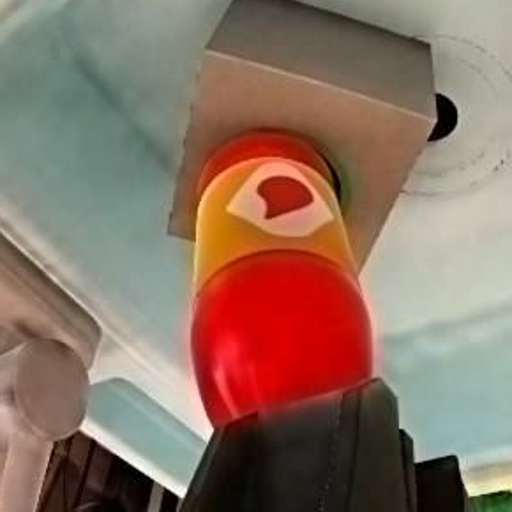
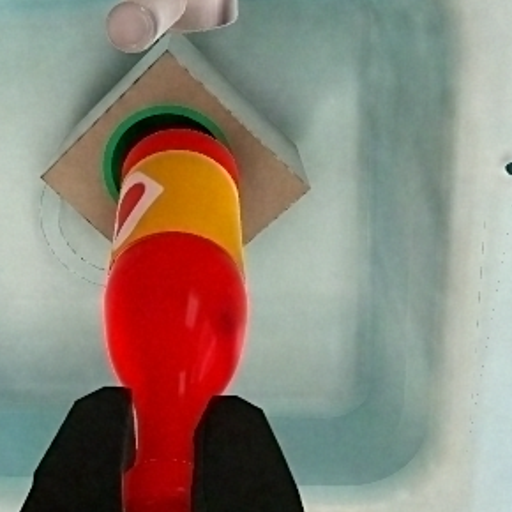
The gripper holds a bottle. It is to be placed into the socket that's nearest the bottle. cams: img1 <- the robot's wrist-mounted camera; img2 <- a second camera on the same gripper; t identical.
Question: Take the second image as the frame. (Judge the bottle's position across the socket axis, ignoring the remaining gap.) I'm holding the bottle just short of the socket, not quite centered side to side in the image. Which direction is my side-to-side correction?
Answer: Leftward.

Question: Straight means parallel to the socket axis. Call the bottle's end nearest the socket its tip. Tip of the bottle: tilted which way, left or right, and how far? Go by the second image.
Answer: 3° to the left

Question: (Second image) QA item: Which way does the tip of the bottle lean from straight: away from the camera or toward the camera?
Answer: The tip leans 14° toward the camera.

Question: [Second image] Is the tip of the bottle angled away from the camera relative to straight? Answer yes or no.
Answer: no
